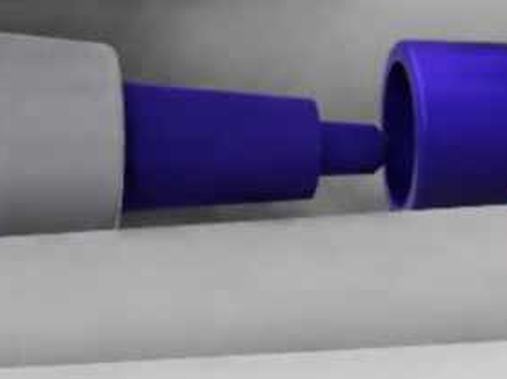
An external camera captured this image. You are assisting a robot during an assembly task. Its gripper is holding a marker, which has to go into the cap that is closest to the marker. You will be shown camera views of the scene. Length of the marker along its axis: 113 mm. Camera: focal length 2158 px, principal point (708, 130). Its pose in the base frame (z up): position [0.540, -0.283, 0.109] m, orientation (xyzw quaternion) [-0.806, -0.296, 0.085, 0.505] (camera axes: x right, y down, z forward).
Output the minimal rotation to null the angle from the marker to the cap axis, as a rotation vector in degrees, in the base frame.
[2, -1, 0]
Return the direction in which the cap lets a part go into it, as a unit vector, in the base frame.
[0.60, 0.80, 0.00]
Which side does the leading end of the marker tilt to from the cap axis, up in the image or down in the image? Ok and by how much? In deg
Down, 2°
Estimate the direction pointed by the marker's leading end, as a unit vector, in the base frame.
[0.59, 0.81, -0.04]
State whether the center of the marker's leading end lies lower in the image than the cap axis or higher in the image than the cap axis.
Lower
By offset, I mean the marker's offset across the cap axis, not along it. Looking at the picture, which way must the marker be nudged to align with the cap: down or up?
Up
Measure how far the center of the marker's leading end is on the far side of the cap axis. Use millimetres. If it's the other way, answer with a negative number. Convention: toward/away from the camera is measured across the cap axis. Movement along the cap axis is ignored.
-2.0
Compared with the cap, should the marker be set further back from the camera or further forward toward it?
Further back
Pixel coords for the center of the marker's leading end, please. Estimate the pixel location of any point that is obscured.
(398, 149)
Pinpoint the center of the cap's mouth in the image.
(398, 134)
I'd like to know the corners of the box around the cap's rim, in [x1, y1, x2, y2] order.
[382, 61, 415, 208]
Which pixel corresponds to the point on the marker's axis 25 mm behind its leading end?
(71, 146)
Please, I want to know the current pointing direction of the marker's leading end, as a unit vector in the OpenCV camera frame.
[0.93, 0.01, 0.38]
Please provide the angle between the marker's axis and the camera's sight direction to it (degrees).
76°
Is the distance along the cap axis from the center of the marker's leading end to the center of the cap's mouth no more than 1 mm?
Yes
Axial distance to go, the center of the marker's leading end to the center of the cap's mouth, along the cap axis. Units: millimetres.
0.5 mm
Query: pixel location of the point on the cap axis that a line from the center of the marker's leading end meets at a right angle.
(392, 134)
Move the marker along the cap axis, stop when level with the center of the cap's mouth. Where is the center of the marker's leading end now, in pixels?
(404, 149)
